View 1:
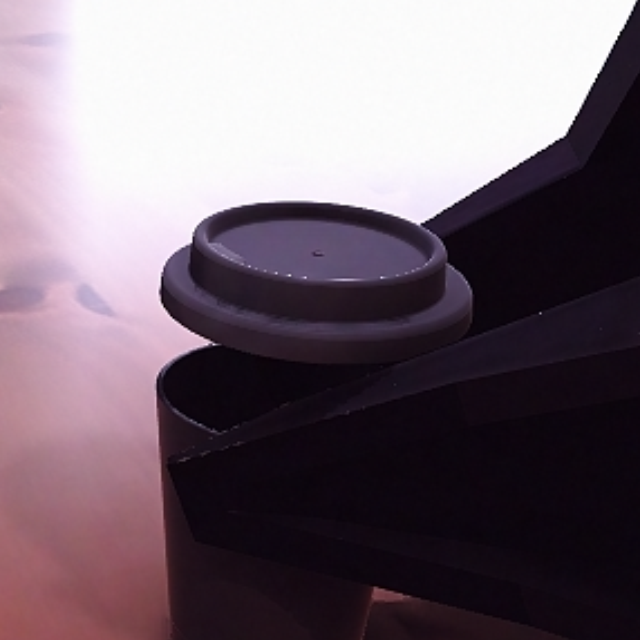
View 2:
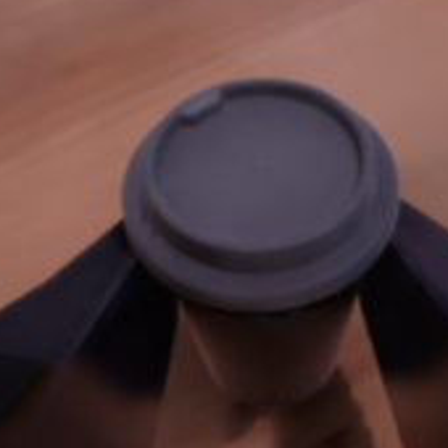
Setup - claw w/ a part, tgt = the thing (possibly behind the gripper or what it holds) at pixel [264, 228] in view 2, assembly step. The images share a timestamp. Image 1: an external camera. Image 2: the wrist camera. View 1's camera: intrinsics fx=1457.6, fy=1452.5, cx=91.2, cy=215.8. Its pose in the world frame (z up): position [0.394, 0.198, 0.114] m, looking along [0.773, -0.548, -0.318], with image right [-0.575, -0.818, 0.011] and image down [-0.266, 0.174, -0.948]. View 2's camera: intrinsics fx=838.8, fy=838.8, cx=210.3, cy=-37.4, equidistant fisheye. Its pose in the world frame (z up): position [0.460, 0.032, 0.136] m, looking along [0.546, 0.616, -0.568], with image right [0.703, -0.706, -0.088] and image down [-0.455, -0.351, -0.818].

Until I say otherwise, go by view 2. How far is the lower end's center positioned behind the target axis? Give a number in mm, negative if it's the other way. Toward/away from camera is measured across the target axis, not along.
-3.1

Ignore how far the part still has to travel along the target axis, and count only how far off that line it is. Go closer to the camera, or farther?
Farther.

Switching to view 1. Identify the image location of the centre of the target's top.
[282, 387]

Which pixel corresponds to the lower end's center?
[313, 302]

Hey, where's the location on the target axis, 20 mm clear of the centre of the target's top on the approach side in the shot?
[291, 232]

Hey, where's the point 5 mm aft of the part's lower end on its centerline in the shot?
[316, 262]

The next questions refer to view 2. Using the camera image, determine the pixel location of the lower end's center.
[260, 195]

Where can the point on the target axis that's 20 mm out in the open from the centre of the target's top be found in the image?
[258, 135]

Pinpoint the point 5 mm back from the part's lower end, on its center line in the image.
[258, 171]

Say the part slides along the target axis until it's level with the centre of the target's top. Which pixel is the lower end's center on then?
[264, 245]

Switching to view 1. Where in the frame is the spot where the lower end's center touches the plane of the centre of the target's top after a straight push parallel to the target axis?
[307, 390]
